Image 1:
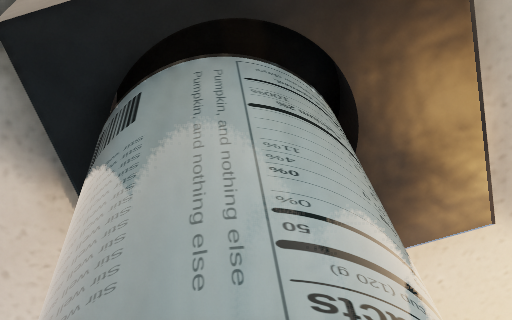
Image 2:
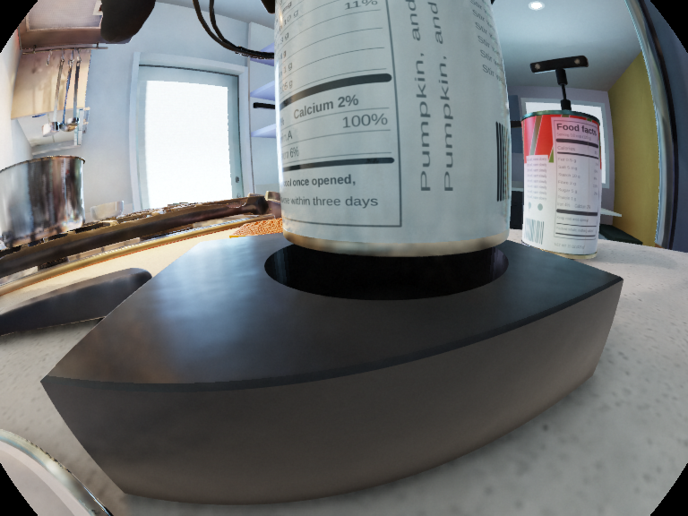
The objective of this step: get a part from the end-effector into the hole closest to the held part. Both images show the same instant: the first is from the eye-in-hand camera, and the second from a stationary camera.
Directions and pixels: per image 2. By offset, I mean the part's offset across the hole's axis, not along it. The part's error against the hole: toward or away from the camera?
Away

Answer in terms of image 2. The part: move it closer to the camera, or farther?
Closer

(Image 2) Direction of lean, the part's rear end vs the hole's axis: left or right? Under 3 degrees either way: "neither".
neither

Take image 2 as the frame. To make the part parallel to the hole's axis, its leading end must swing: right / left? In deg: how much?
right, 1 degree

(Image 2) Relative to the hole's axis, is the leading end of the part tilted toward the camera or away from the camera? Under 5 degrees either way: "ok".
ok
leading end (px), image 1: (223, 175)
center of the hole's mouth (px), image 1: (235, 142)
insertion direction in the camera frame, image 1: [-0.10, -0.47, 0.88]
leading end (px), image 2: (396, 225)
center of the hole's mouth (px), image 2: (386, 250)
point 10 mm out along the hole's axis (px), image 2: (385, 219)
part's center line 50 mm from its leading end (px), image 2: (390, 77)
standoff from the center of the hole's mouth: 6.7 mm
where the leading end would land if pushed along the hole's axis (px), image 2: (396, 245)
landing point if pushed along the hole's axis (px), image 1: (221, 164)
